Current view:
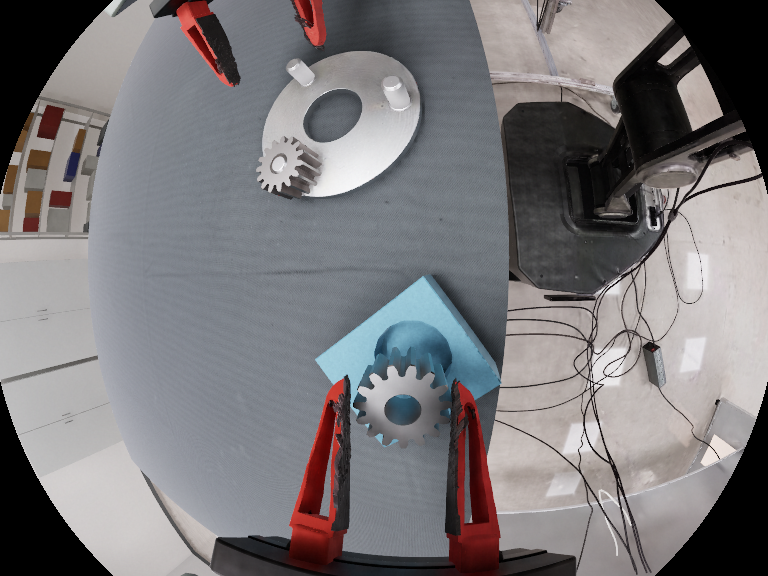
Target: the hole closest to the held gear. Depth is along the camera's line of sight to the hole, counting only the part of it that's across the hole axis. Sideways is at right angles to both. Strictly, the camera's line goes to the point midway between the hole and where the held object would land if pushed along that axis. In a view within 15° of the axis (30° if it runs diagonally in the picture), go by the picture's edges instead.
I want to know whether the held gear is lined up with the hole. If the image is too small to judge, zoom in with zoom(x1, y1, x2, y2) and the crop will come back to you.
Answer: zoom(340, 280, 540, 480)
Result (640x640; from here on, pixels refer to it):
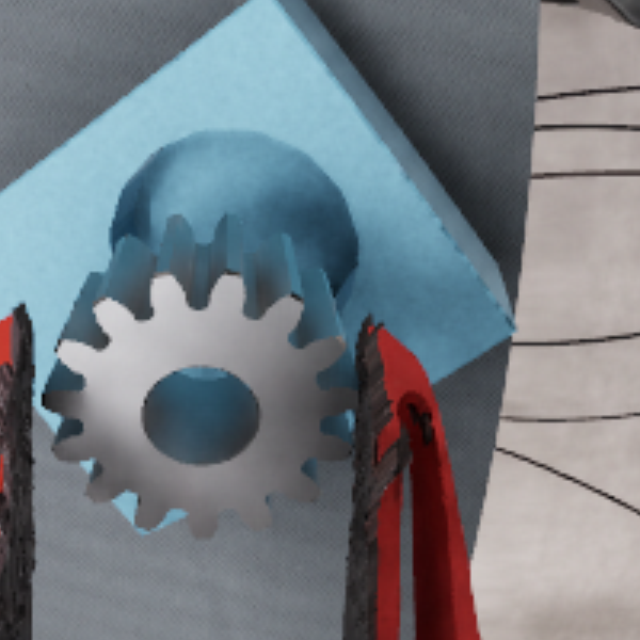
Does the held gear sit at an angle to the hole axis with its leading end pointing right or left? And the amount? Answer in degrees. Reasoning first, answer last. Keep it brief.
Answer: Leading end at [206, 337]
20 mm back along its center line: [202, 397]
If it were straight, that would be at [175, 395]
The difference has a component of 24.0 px right
At about 7.25 px/mm, that's 24.0 / 7.25 = 3.3 mm
Its rear end leans asin(3.3 / 20) = 9° that way, so its leading end points left
=> 9° left
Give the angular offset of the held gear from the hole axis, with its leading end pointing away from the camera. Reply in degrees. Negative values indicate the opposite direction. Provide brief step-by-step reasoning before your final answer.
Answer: Leading end at [206, 337]
20 mm back along its center line: [202, 397]
If it were straight, that would be at [175, 395]
The difference has a component of 9.3 px closer to the camera
At about 6.13 px/mm, that's 9.3 / 6.13 = 1.5 mm
Its rear end leans asin(1.5 / 20) = 4° that way, so its leading end points farther from the camera
=> 4
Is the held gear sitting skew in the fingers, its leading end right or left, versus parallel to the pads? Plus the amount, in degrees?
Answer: 0°
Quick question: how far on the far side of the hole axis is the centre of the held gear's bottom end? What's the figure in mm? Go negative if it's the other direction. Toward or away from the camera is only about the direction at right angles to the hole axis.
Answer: 7.8
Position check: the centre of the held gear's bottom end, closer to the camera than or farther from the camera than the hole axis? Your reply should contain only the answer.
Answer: Farther
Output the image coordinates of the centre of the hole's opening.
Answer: [231, 252]
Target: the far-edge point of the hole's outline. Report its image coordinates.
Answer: [178, 351]
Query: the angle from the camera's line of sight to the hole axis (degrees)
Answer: 22
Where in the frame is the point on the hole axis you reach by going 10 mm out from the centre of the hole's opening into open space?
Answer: [220, 272]
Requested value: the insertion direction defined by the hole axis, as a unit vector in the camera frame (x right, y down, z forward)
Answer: [0.28, -0.08, 0.96]
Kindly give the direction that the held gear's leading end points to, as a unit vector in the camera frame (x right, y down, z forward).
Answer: [0.10, -0.08, 0.99]
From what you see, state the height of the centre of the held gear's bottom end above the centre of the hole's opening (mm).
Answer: 17.5
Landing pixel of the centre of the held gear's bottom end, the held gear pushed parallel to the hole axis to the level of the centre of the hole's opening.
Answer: [227, 296]
